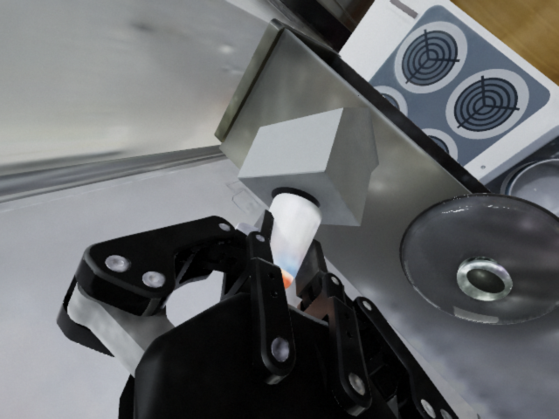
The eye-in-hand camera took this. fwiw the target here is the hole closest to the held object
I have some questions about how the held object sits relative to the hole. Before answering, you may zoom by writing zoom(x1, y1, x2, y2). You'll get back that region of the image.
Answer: zoom(250, 170, 370, 290)
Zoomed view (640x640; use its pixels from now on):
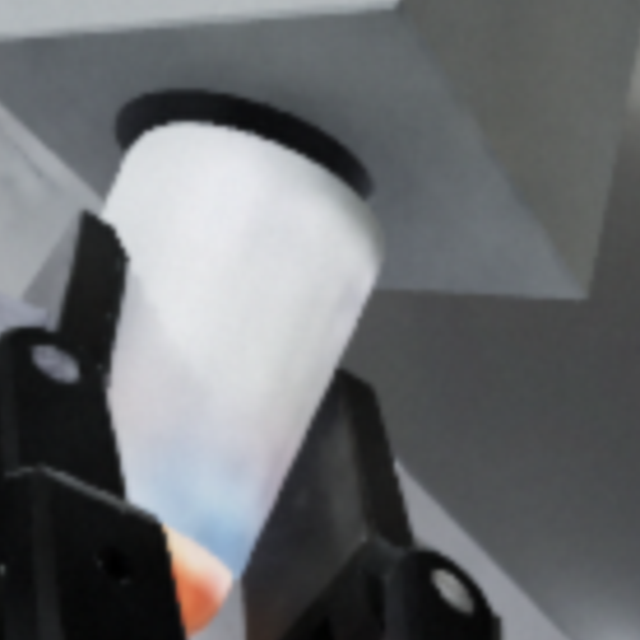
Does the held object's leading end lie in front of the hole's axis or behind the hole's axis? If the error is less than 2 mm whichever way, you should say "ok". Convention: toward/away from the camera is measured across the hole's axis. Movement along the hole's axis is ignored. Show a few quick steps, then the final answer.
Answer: Leading end at [257, 201], hole at [242, 166]
Gap along the axis ≈ 5.9 mm
Pushed straight in, it lands at [269, 162]
Its miss has a component of 11.7 px toward the viewer
Scale that way ≈ 3.37 px/mm
Offset = 11.7 / 3.37 = 3.5 mm
Answer: in front
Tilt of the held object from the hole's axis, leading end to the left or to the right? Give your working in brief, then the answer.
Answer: Leading end at [257, 201]
30 mm back along its center line: [166, 410]
If it were straight, that would be at [187, 419]
The difference has a component of 23.1 px to the left
At about 8.36 px/mm, that's 23.1 / 8.36 = 2.8 mm
Its rear end leans asin(2.8 / 30) = 5° that way, so its leading end points to the right
Answer: right
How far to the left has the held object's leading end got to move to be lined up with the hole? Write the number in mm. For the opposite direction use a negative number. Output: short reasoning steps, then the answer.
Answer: Leading end at [257, 201], hole at [242, 166]
Gap along the axis ≈ 5.9 mm
Pushed straight in, it lands at [269, 162]
Its miss has a component of 24.7 px to the right
Scale that way ≈ 7.61 px/mm
Offset = 24.7 / 7.61 = 3.2 mm
Answer: +3.2
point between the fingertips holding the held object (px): [181, 352]
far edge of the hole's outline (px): [226, 218]
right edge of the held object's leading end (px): [383, 255]
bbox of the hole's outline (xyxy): [115, 90, 375, 232]
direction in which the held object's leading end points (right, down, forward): [0.39, -0.83, 0.40]
